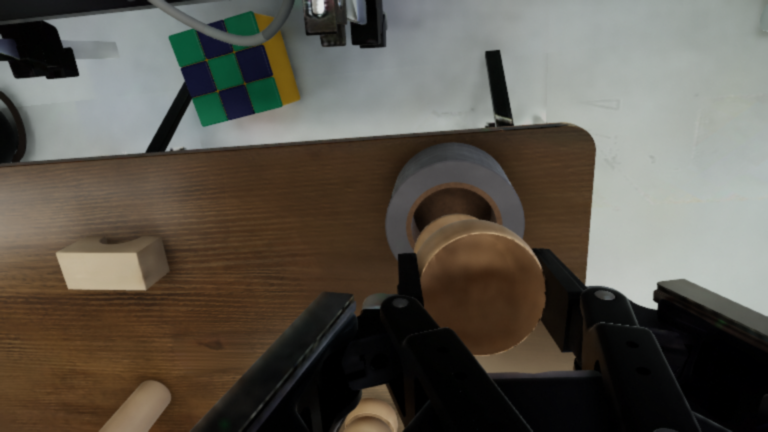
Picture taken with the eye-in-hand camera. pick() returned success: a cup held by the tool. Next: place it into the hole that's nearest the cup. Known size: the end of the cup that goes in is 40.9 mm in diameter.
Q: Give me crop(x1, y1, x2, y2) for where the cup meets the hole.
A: crop(310, 160, 540, 390)
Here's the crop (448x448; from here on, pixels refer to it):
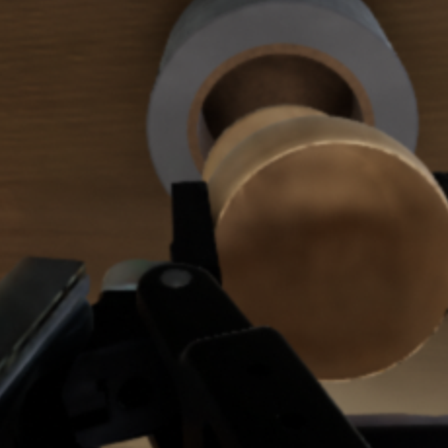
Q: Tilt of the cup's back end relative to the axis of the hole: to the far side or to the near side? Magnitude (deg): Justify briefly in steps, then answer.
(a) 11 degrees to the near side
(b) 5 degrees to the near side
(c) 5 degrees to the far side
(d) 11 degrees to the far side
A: Leading end at (284, 186)
50 mm back along its center line: (325, 250)
If it were straight, that would be at (296, 301)
The difference has a component of 44.8 px to the near side
At about 4.6 px/mm, that's 44.8 / 4.6 = 9.7 mm
Its back end leans asin(9.7 / 50) = 11° that way, so its leading end points to the far side
=> a
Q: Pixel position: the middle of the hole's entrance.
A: (279, 132)
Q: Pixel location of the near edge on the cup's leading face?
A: (273, 104)
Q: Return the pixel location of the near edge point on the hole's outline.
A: (271, 54)
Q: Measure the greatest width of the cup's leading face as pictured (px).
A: 167
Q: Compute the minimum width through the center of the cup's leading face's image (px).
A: 161
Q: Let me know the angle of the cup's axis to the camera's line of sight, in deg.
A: 16
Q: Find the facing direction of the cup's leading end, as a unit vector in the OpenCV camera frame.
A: [0.01, -0.15, 0.99]
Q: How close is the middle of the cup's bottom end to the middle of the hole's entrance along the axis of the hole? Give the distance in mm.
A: 34.3 mm
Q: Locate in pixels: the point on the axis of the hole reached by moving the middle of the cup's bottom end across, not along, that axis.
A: (285, 185)
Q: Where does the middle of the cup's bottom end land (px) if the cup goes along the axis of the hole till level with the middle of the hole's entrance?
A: (278, 133)
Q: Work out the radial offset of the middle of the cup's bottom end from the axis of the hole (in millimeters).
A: 0.3
